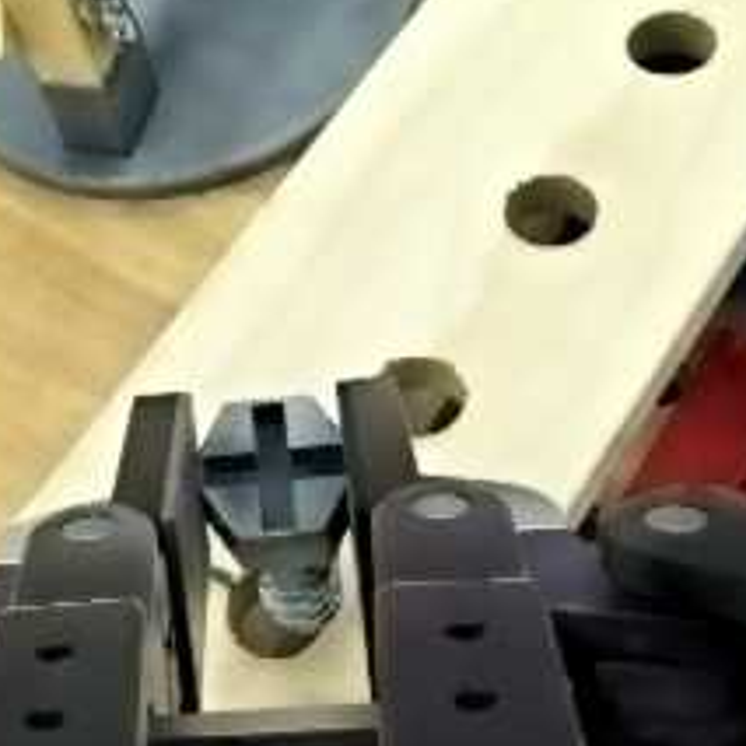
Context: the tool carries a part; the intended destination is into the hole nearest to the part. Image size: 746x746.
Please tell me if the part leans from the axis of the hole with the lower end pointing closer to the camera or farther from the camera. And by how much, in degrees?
Farther, 7°

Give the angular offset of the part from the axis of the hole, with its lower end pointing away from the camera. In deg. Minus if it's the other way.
7

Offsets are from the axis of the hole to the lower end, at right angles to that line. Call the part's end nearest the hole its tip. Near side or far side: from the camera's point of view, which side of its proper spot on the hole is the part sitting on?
Near side

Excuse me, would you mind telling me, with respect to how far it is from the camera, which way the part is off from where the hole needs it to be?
Too near the camera

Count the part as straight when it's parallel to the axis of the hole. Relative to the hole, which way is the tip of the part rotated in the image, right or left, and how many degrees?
Left, 2 degrees

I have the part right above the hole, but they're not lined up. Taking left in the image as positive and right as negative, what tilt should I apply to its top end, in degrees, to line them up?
2°

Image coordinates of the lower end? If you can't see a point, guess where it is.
[305, 609]

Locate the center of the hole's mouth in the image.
[276, 609]

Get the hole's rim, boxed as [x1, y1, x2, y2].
[226, 562, 326, 657]

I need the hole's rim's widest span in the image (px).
101 px

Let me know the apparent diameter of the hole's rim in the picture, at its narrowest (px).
94 px

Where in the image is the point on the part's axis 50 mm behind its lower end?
[274, 470]

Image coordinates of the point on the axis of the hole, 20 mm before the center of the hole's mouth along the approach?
[251, 548]

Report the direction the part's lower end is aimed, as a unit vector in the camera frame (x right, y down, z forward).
[0.20, 0.51, 0.84]

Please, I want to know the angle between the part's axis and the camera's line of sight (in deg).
18°

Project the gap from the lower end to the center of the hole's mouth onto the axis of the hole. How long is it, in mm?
2.0 mm

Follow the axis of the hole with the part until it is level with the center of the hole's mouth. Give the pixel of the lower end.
[307, 614]

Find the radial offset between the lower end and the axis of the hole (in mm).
4.6 mm
